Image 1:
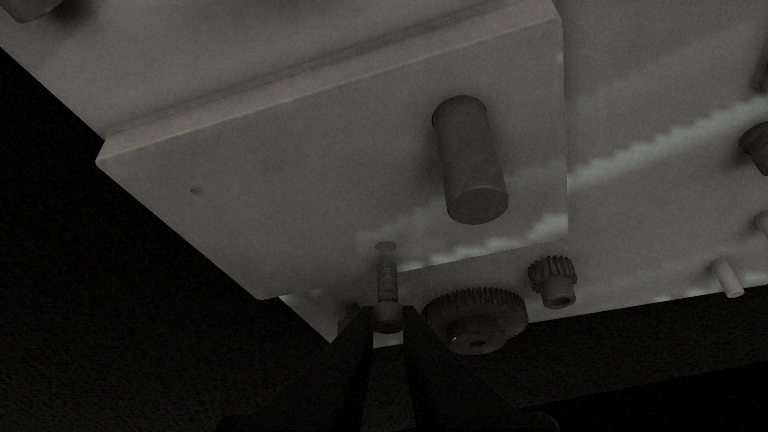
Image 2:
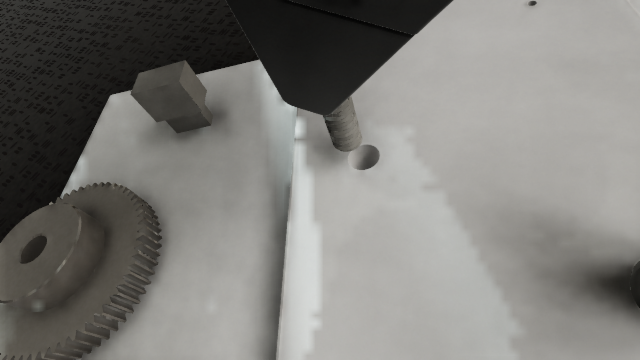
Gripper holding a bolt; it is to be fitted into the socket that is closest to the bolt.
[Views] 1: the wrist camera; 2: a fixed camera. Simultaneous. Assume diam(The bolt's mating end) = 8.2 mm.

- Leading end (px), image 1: (387, 265)
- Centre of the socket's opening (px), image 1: (385, 247)
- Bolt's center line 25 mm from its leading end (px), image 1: (387, 319)
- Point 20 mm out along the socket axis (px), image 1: (387, 288)
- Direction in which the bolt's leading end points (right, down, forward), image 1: [-0.01, -0.77, 0.63]
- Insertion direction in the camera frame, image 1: [-0.03, -0.78, 0.62]
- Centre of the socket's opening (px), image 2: (363, 156)
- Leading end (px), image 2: (347, 141)
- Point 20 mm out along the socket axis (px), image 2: (348, 108)
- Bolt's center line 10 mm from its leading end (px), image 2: (339, 115)
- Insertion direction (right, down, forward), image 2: [0.28, 0.55, 0.79]
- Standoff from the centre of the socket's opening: 7.1 mm
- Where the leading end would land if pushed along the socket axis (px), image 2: (353, 156)
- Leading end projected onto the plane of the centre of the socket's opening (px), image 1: (386, 251)
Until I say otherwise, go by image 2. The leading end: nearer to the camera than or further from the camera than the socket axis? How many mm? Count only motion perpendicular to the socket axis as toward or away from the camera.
Further, 1.4 mm
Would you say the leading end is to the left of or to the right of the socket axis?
Left
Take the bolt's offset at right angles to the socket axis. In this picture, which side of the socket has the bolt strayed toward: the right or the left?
It has strayed toward the left.
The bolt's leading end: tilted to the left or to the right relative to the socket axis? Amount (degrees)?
Left, 1.5 degrees
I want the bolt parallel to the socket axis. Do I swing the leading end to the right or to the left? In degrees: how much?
Right, 1.5 degrees
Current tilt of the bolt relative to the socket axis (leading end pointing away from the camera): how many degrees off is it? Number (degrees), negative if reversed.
-0.5
